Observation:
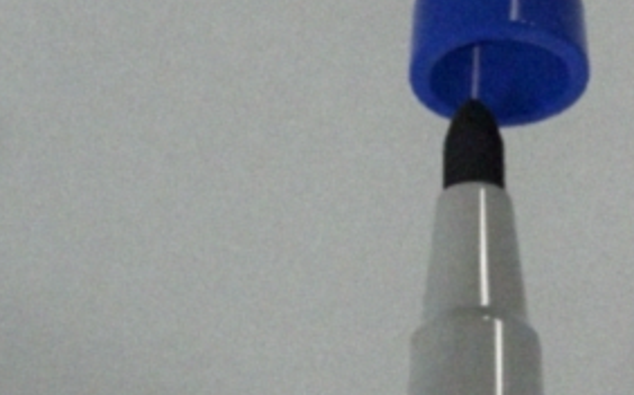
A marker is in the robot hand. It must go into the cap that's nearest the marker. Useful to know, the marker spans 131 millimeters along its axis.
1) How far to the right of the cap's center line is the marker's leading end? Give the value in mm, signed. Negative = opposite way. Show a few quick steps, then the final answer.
Leading end at (473,101), cap at (499,81)
Gap along the axis ≈ 2.0 mm
Pushed straight in, it lands at (473,79)
Its miss has a component of 26.4 px left
Scale that way ≈ 13.11 px/mm
Offset = 26.4 / 13.11 = 2.0 mm
Final answer: -2.0
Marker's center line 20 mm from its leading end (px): (475,343)
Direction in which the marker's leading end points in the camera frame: [0.00, -0.87, 0.49]
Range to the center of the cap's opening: 11.7 cm
